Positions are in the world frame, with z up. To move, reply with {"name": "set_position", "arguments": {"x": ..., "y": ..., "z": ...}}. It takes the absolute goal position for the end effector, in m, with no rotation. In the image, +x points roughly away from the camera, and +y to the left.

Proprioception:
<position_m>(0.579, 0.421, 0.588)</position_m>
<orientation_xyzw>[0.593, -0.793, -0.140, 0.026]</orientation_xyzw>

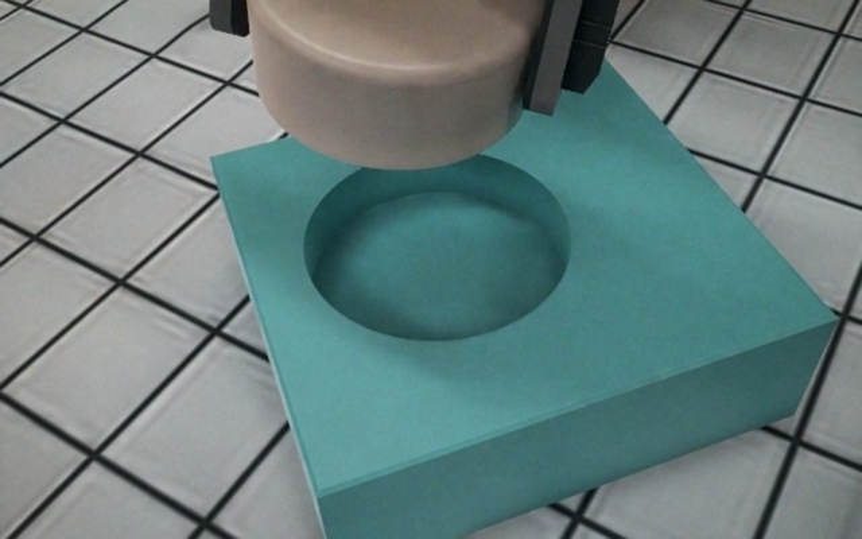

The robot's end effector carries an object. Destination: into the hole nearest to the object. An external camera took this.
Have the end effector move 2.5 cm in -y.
{"name": "set_position", "arguments": {"x": 0.579, "y": 0.396, "z": 0.588}}

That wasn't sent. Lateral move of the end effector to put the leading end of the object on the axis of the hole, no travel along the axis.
{"name": "set_position", "arguments": {"x": 0.564, "y": 0.413, "z": 0.588}}
